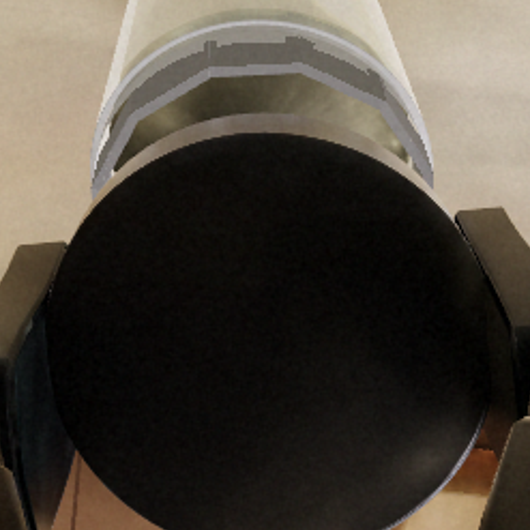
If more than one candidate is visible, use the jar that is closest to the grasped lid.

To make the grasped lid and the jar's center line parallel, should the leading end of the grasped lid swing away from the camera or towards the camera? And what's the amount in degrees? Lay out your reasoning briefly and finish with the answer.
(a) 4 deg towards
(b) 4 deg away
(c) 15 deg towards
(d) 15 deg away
If it were straight, the grasped lid would be seen about 36° from end-on
It's seen about 21° from end-on
Its tail end leans 36 - 21 = 15° towards the camera, so its leading end points away from the camera
Answer: c
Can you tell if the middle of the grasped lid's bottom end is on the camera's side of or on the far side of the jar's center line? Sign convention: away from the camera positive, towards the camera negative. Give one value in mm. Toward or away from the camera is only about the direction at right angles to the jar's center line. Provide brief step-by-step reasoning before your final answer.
Leading end at (268, 311), jar at (262, 220)
Gap along the axis ≈ 10.9 mm
Pushed straight on, it lands at (267, 262)
Its miss has a component of 42.0 px away from the camera
Scale that way ≈ 6.45 px/mm
Offset = 42.0 / 6.45 = 6.5 mm
Answer: 6.5
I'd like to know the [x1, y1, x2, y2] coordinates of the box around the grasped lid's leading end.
[61, 111, 477, 504]
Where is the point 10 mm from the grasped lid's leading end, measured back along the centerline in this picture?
(269, 343)
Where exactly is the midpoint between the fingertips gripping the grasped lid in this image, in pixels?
(270, 285)
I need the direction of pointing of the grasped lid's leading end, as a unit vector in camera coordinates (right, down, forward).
[0.02, -0.11, 0.99]
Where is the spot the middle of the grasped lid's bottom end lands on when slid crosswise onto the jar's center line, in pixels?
(264, 267)
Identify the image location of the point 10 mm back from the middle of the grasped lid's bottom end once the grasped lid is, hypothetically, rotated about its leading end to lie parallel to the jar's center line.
(270, 362)
